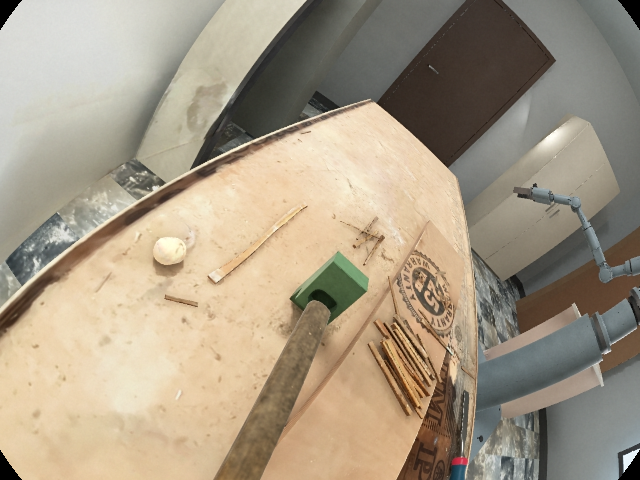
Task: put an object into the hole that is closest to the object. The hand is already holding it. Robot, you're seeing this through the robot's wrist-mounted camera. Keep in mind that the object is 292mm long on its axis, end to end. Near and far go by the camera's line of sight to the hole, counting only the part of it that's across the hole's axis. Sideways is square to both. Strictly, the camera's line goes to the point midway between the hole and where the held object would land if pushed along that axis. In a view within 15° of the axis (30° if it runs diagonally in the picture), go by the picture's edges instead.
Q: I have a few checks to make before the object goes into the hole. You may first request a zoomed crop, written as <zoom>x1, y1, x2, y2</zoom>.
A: <zoom>260, 250, 390, 380</zoom>
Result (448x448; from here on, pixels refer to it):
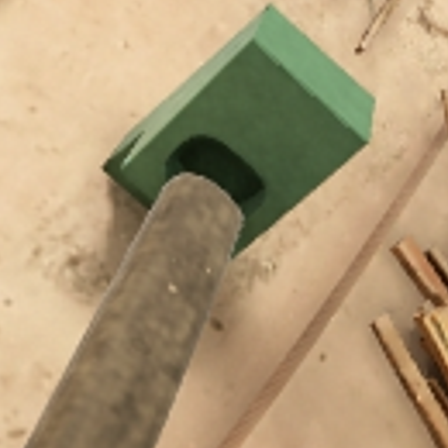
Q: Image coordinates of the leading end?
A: x=205, y=199
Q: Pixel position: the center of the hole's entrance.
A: x=214, y=181
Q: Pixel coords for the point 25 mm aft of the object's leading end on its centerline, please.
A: x=178, y=258
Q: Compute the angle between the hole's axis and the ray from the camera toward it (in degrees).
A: 32
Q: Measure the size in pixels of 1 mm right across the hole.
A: 3.4
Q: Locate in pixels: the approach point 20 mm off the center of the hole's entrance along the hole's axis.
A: x=198, y=216
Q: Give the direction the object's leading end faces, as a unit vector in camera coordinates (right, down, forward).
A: [0.28, -0.44, 0.86]
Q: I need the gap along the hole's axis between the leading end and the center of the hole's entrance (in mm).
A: 10.2
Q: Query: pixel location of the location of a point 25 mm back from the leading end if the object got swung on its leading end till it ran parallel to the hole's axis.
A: x=183, y=247
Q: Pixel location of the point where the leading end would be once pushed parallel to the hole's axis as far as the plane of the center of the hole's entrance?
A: x=213, y=182
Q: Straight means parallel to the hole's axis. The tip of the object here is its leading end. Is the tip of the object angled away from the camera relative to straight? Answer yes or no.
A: no
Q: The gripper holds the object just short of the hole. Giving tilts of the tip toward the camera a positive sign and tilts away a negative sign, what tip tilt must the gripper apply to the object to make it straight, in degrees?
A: -11°
